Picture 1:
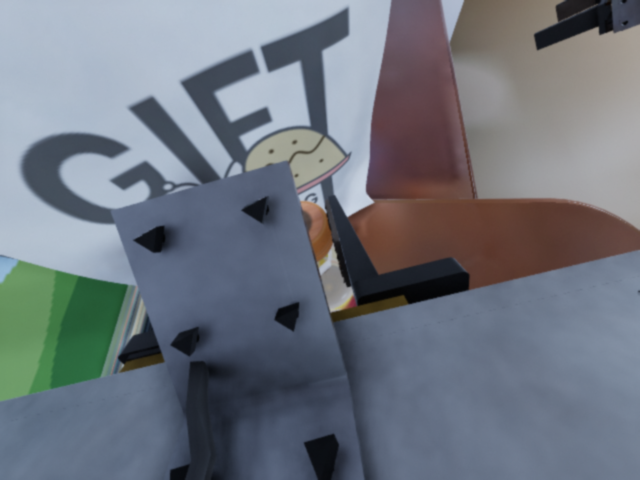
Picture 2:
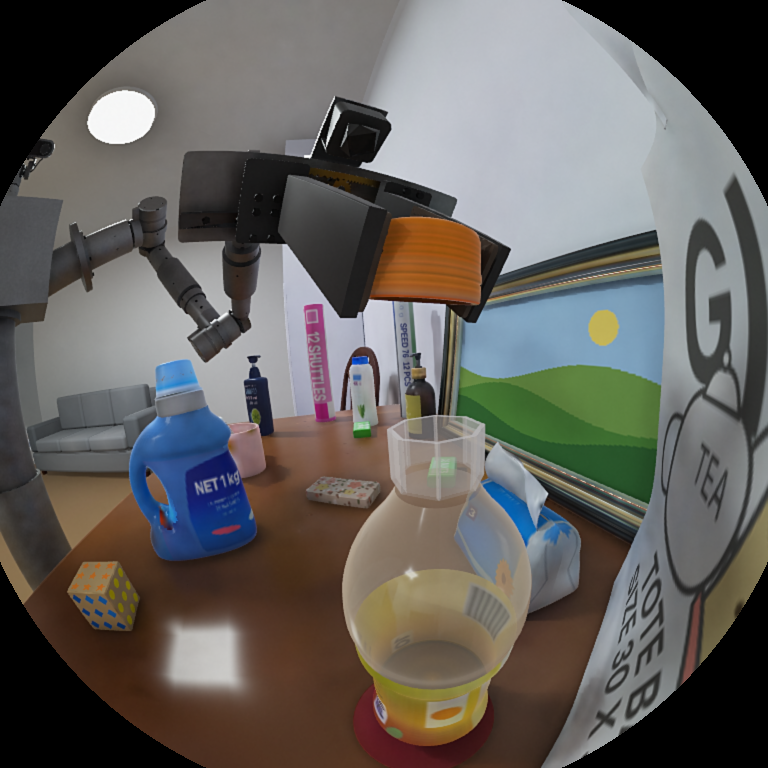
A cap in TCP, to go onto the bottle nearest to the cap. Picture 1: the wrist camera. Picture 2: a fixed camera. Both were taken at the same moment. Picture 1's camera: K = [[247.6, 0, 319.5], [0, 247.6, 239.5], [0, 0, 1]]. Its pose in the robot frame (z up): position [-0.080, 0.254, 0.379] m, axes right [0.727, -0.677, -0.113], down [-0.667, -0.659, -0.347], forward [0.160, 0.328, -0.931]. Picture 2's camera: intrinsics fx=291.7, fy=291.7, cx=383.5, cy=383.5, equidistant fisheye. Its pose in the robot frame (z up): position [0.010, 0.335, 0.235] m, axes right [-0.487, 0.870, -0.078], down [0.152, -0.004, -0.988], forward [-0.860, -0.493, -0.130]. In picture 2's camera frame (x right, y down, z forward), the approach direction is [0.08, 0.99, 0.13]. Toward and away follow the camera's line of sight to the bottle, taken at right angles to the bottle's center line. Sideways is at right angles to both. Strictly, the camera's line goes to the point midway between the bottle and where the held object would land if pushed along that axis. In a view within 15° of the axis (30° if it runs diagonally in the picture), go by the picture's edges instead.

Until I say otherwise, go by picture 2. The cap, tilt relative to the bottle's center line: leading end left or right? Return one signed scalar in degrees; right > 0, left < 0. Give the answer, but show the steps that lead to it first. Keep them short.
Leading end at x=419, y=300
10 mm back along its center line: x=421, y=263
If it were straight, that would be at x=416, y=264
The difference has a component of 5.0 px right
At about 3.75 px/mm, that's 5.0 / 3.75 = 1.3 mm
Its rear end leans asin(1.3 / 10) = 7° that way, so its leading end points left
So: -7

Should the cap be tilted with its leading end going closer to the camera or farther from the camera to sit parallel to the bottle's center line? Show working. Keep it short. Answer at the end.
If it were straight, the cap would be seen about 98° from end-on
It's seen about 92° from end-on
Its rear end leans 98 - 92 = 6° closer to the camera, so its leading end points farther from the camera
So: closer

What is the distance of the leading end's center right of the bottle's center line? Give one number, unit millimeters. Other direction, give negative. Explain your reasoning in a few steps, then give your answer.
Leading end at x=419, y=300, bottle at x=436, y=427
Gap along the axis ≈ 33.8 mm
Pushed straight on, it lands at x=428, y=425
Its miss has a component of 8.1 px left
Scale that way ≈ 3.67 px/mm
Offset = 8.1 / 3.67 = 2.2 mm
So: -2.2
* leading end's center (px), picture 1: x=306, y=240
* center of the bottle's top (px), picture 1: x=312, y=253
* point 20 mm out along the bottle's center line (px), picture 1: x=308, y=243
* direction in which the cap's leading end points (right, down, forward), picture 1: [0.19, 0.48, 0.86]
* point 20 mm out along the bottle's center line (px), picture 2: x=432, y=352
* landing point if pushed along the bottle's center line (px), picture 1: x=314, y=256
